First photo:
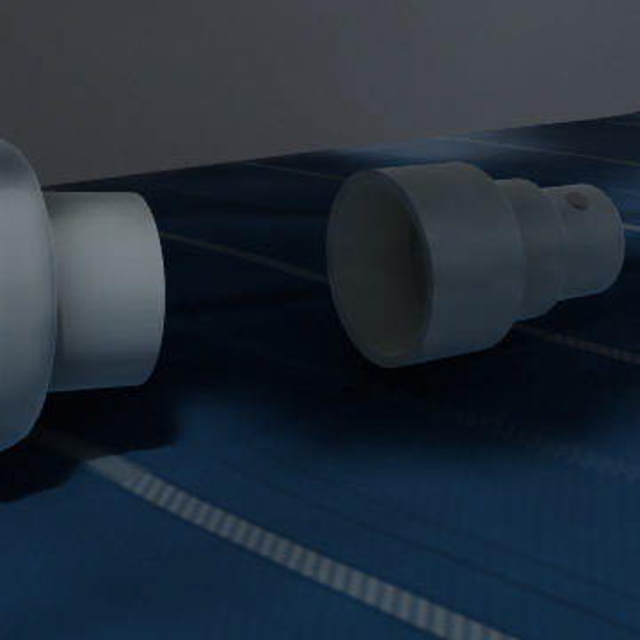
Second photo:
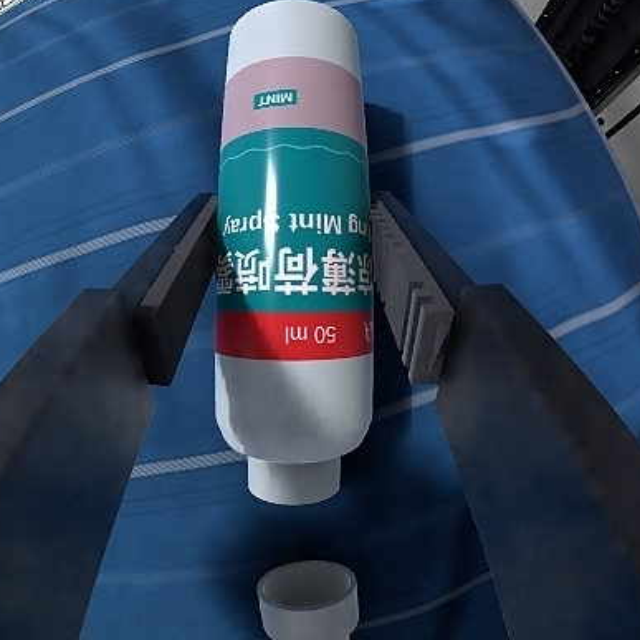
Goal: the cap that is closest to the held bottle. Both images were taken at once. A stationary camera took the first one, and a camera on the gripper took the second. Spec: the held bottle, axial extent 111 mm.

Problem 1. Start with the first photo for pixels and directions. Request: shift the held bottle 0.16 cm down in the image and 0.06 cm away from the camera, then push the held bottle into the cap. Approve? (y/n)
No. Tilt the held bottle's back end 6° down in the image and 4° towards the camera, pivoting on its leading end. Then make that move, and push it straight in.
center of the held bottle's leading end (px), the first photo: [133, 288]
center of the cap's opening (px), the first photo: [377, 269]
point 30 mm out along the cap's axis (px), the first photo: [132, 304]
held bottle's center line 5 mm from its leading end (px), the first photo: [83, 290]
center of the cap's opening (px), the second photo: [306, 583]
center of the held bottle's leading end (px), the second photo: [293, 484]
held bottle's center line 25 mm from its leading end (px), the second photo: [294, 381]
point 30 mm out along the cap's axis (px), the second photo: [294, 481]
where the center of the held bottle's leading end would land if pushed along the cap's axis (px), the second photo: [306, 587]
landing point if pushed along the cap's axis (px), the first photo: [377, 255]
